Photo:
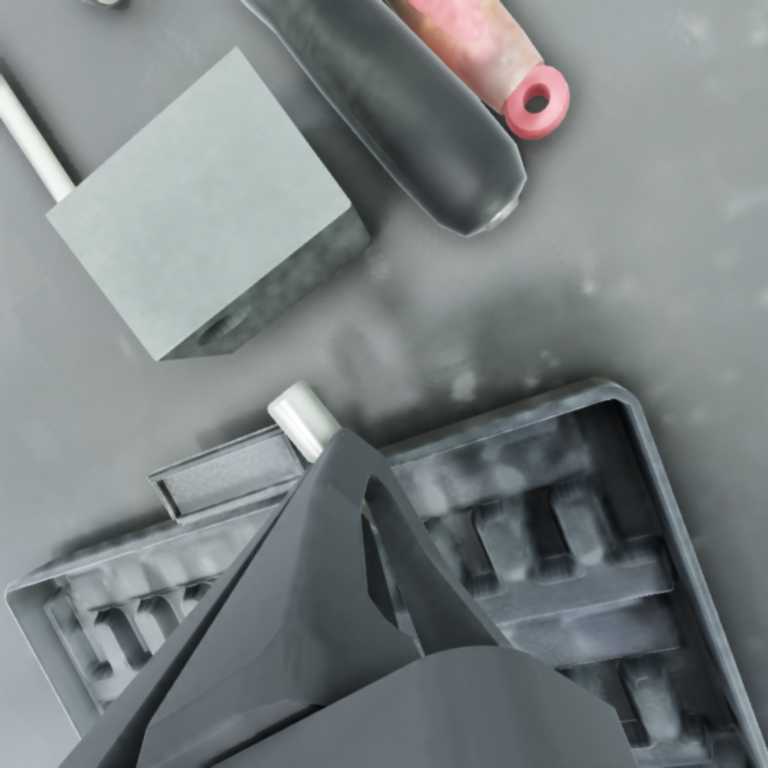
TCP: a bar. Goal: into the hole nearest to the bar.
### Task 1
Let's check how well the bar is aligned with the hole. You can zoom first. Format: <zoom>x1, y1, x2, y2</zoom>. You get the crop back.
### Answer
<zoom>160, 260, 380, 480</zoom>
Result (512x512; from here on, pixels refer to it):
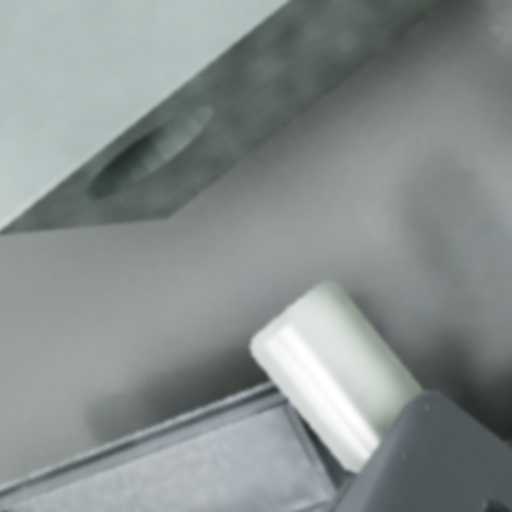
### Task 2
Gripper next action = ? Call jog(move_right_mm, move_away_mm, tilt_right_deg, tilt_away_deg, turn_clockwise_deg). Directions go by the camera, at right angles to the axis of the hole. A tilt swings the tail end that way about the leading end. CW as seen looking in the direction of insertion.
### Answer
jog(-1.6, 0.2, -3, -1, 0)
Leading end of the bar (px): (287, 310)
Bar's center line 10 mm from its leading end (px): (350, 385)
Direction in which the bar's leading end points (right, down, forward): [-0.63, -0.77, -0.06]
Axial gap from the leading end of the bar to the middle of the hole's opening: 21.1 mm
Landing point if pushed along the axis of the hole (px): (163, 144)
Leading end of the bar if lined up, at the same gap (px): (274, 319)
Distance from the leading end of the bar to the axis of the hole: 1.6 mm
